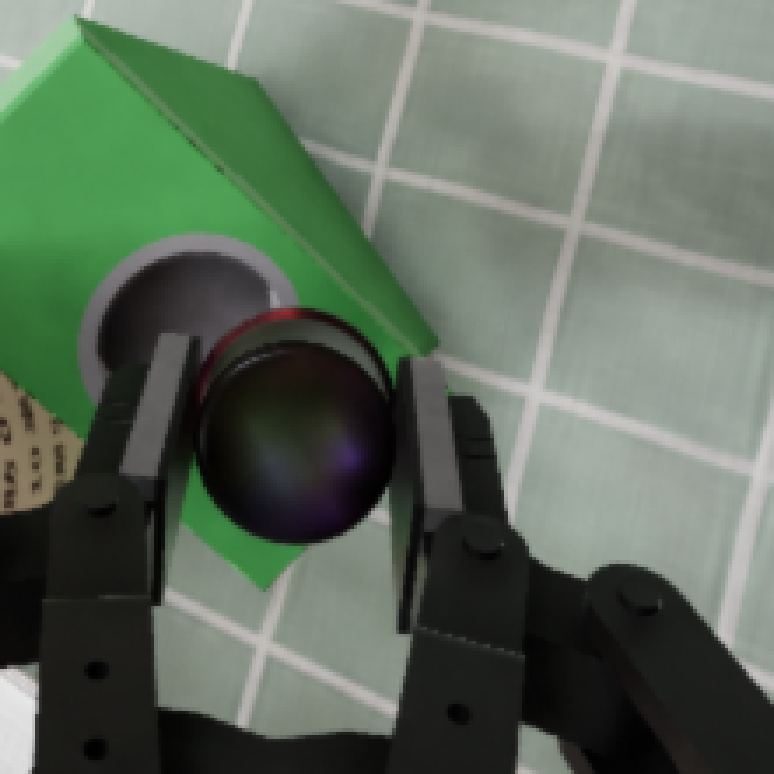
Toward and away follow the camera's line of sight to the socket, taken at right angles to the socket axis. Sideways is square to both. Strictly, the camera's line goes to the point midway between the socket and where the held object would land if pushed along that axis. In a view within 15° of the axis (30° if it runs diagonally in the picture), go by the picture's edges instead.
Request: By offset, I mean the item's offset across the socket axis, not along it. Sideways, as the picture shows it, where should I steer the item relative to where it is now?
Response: Further left
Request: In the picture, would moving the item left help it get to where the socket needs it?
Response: Yes
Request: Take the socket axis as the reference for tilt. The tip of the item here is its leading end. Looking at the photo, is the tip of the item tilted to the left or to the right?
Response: To the right.
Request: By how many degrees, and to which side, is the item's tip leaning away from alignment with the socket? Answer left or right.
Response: 8 degrees, right
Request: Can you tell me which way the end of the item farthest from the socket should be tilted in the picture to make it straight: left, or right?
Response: Right
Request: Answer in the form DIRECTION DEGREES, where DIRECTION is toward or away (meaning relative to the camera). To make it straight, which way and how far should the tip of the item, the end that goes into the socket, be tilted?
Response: toward 17
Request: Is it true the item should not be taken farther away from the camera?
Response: Yes
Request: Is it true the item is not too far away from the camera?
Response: No
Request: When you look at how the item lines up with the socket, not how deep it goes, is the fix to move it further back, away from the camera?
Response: No
